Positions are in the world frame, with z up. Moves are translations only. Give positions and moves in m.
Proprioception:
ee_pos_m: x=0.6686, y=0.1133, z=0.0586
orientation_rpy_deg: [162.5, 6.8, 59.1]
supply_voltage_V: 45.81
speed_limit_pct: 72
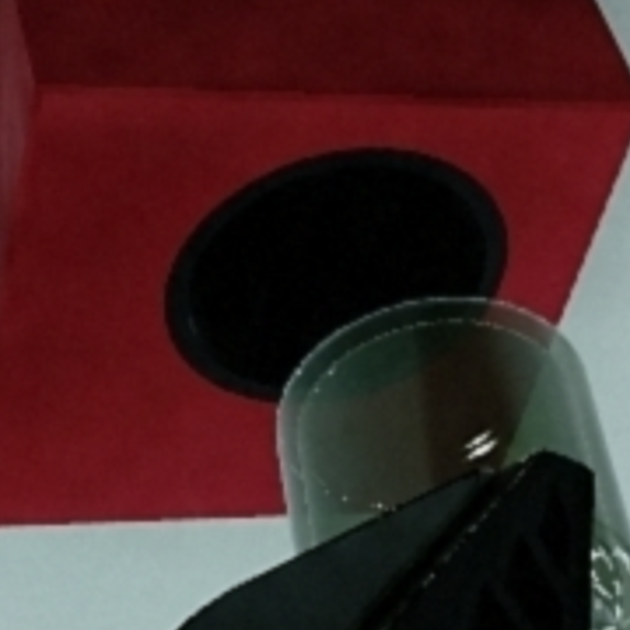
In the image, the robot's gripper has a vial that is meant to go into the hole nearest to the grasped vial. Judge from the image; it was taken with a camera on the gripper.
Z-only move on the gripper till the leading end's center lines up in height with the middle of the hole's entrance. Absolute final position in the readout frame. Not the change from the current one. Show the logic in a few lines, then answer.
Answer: Now at x=0.6686, y=0.1133, z=0.0586
Move by x=0.0000, y=0.0000, z=-0.0163
x: 0.6686 + 0.0000 = 0.6686
y: 0.1133 + 0.0000 = 0.1133
z: 0.0586 - 0.0163 = 0.0423
Answer: x=0.6686, y=0.1133, z=0.0423
